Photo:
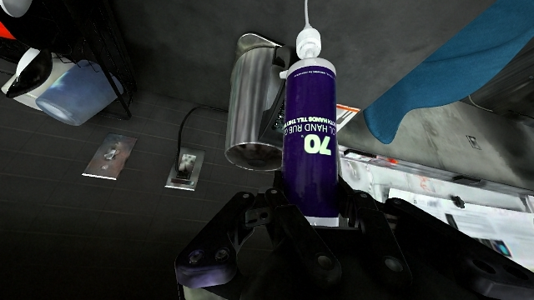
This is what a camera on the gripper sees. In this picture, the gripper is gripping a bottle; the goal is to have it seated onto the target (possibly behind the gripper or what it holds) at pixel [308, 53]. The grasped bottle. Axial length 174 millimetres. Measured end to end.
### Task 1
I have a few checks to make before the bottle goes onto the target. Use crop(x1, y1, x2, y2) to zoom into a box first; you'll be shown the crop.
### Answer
crop(220, 10, 380, 170)
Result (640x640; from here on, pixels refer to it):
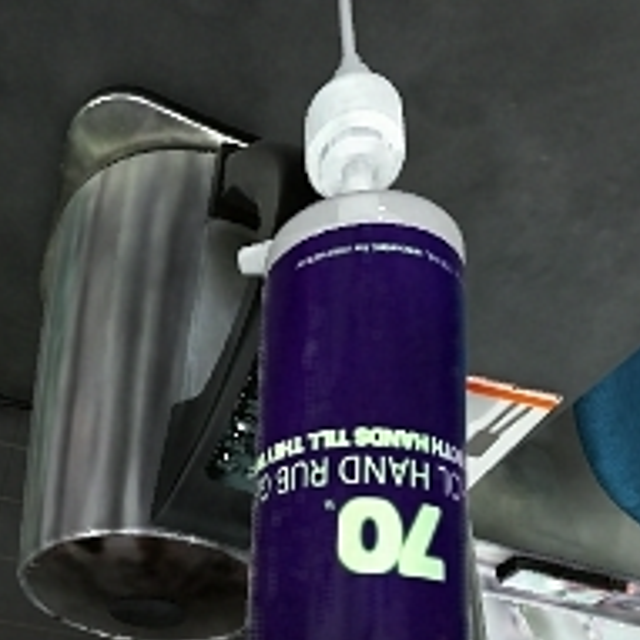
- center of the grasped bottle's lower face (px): [361, 251]
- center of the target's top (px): [355, 173]
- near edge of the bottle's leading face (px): [354, 185]
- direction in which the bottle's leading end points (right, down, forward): [0.07, -0.97, 0.24]
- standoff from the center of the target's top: 34 mm
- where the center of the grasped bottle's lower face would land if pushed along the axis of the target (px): [355, 167]
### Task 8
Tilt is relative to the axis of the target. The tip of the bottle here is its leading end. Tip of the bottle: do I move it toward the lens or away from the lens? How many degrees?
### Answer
Away from the lens, 14°
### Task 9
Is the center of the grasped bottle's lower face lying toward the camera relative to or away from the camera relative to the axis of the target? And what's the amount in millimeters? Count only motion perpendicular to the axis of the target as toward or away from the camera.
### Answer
toward, 2 mm
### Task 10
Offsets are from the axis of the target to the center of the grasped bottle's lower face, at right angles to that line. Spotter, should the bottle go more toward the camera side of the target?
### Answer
No
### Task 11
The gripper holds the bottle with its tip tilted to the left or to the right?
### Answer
The tip is tilted to the right.
